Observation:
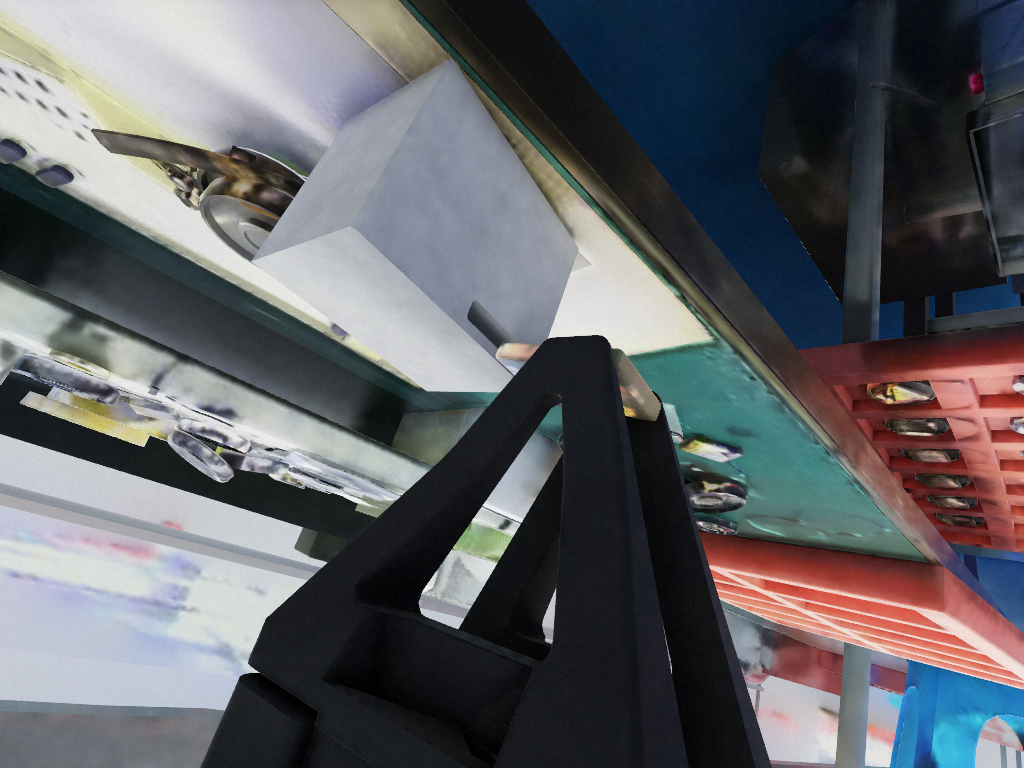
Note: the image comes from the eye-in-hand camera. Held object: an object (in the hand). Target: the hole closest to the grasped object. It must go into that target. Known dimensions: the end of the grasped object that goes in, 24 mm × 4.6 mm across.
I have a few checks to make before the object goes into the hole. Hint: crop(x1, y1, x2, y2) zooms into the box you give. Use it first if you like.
crop(380, 180, 690, 490)
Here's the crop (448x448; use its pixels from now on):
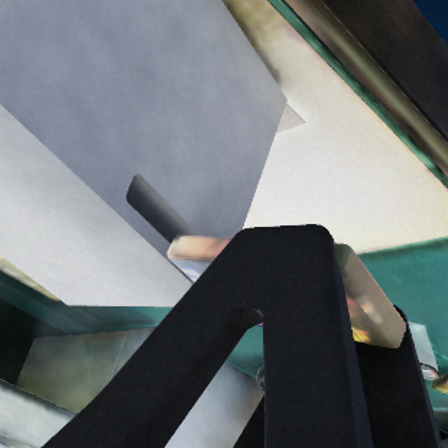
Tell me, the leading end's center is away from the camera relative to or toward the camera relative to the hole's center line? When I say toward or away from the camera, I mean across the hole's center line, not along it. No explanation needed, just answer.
Away
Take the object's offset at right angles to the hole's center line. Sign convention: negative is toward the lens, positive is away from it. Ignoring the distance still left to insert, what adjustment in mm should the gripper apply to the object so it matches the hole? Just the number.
-1.2
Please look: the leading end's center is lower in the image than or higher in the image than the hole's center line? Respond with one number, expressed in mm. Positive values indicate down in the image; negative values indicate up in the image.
10.0
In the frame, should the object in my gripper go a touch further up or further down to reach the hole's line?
up
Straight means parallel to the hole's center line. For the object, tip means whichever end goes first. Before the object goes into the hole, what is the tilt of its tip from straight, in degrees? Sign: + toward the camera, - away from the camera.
-3°
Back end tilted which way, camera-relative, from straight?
Toward the camera.
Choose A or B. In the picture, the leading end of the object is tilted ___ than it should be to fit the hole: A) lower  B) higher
B
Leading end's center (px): (206, 280)
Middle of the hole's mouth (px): (172, 226)
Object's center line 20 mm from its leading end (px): (300, 291)
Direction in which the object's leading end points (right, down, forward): [-0.74, -0.10, 0.67]
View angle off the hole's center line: 50°
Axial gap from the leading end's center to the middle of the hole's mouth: 6.2 mm
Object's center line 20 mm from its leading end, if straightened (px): (304, 279)
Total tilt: 6°
